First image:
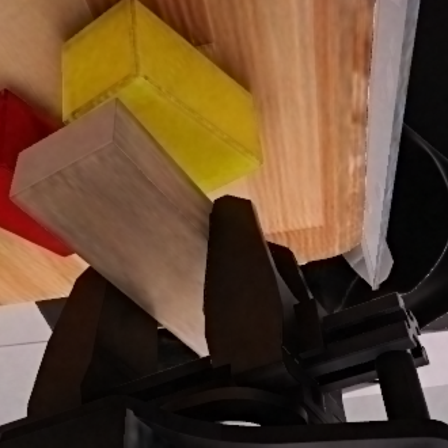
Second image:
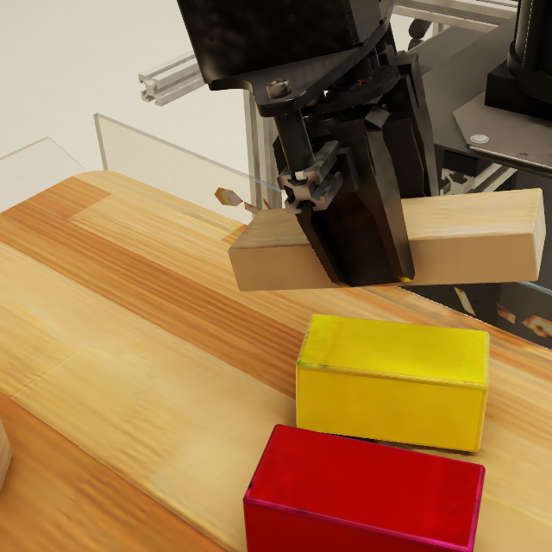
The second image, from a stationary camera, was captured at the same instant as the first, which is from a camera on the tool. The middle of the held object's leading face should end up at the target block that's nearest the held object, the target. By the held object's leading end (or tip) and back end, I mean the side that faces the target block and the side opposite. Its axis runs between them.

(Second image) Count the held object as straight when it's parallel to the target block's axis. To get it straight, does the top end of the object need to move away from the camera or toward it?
Toward
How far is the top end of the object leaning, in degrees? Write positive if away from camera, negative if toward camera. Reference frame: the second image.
+7°
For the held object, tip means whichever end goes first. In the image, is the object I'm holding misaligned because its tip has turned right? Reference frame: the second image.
Yes
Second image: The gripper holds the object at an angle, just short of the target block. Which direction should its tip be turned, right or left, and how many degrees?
Left, 12 degrees
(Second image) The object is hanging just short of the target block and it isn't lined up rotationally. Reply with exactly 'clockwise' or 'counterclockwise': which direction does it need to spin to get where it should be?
counterclockwise
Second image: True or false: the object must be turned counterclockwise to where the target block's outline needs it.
True
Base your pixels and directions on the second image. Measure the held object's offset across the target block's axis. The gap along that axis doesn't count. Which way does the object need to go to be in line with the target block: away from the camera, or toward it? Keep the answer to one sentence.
It needs to go toward the camera.
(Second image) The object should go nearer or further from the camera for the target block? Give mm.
Nearer, 2.7 mm.
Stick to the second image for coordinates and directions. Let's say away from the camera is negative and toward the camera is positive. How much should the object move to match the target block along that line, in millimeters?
+2.7 mm
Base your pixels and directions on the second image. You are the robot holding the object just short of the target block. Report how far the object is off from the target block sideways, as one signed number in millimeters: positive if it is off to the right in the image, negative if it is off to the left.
-3.0 mm
